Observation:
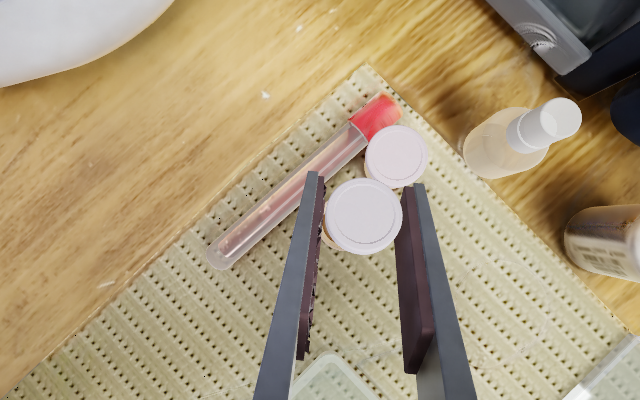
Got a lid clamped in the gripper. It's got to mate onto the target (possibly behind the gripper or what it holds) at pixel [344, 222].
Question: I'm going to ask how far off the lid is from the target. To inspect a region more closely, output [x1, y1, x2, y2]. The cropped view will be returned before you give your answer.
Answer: [280, 130, 440, 290]
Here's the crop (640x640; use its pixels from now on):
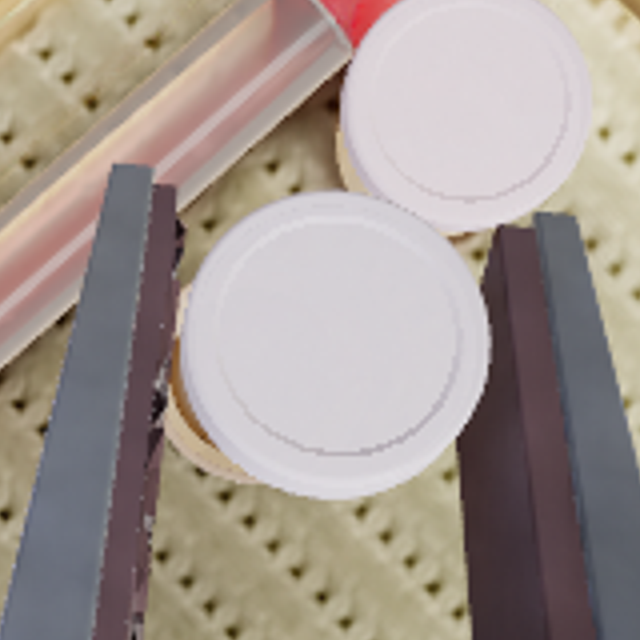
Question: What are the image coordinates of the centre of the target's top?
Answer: (259, 371)
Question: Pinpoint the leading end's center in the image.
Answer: (328, 351)
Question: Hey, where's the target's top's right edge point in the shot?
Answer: (372, 371)
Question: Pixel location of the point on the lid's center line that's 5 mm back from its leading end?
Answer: (337, 335)
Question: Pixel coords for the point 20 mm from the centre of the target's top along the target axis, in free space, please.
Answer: (263, 369)
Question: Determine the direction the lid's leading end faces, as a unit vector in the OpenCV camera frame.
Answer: [-0.03, 0.28, 0.96]
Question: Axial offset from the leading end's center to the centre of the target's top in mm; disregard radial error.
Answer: Can't tell exactly when looking along the axis: probably 22 to 40 mm. A side view would help.
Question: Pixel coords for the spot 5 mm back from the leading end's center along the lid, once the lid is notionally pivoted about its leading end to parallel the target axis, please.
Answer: (332, 349)
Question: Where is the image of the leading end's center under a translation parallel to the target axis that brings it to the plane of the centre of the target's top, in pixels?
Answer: (311, 356)
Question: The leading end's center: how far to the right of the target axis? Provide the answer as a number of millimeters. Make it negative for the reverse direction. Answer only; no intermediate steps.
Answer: 5
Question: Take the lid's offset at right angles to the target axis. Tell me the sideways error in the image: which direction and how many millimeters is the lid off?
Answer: Right, 5 mm
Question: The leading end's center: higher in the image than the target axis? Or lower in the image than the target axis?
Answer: higher
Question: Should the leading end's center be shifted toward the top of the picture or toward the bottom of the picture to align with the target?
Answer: down
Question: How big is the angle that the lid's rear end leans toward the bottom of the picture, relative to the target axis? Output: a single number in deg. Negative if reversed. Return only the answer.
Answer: -13
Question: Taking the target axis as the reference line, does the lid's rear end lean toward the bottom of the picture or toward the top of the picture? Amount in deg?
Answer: up, 13 degrees
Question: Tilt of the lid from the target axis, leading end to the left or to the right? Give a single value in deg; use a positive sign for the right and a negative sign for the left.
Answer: -4
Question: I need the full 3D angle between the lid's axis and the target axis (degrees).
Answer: 13 degrees
